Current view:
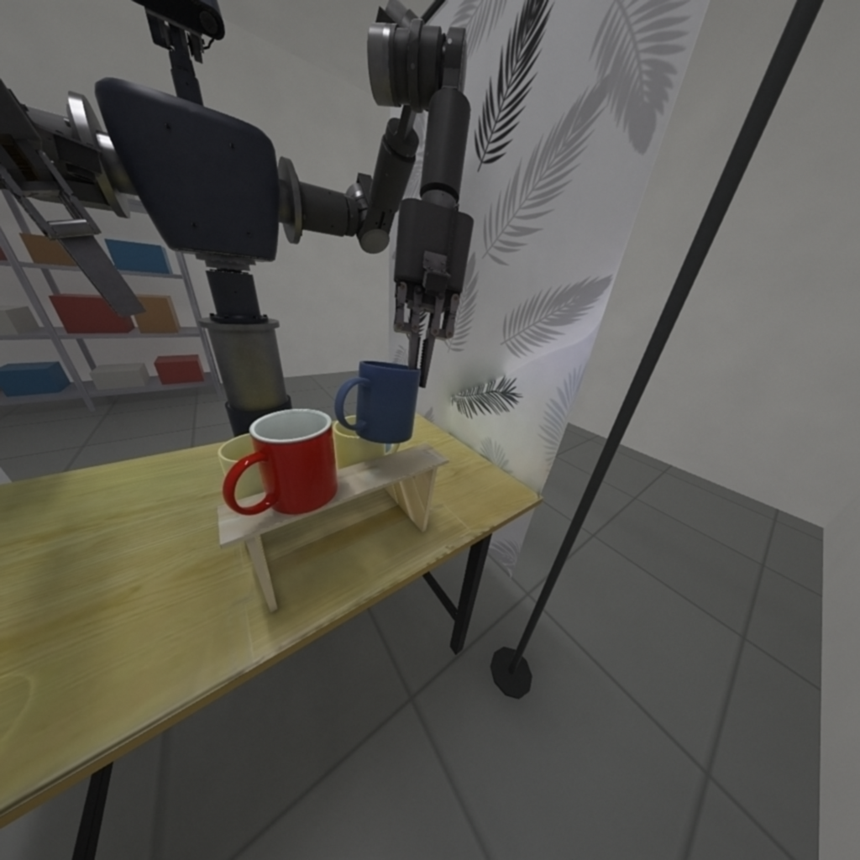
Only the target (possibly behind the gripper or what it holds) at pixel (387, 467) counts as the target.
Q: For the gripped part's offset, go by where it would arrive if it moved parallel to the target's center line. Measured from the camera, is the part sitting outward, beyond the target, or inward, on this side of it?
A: Outward
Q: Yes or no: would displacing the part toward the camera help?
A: Yes
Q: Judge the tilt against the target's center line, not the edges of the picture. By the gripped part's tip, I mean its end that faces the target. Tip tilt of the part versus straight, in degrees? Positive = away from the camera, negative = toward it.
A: -9°
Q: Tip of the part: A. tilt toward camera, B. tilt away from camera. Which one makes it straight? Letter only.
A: B
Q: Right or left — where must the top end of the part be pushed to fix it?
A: It must be pushed to the left.
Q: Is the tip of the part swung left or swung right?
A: It's swung left.
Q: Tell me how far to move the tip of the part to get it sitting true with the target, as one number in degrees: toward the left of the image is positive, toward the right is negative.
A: -5°
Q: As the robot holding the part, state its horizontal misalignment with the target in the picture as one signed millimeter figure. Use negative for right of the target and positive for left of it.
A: +5.2 mm
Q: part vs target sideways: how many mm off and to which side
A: 5.2 mm, left
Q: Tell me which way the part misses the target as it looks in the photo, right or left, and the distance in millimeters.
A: Left, 5.2 millimeters
